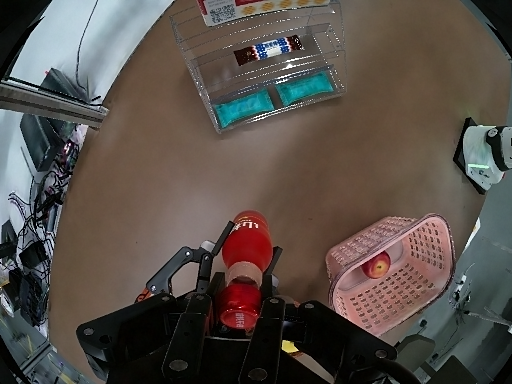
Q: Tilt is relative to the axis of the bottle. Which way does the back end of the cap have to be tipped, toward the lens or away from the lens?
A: Toward the lens
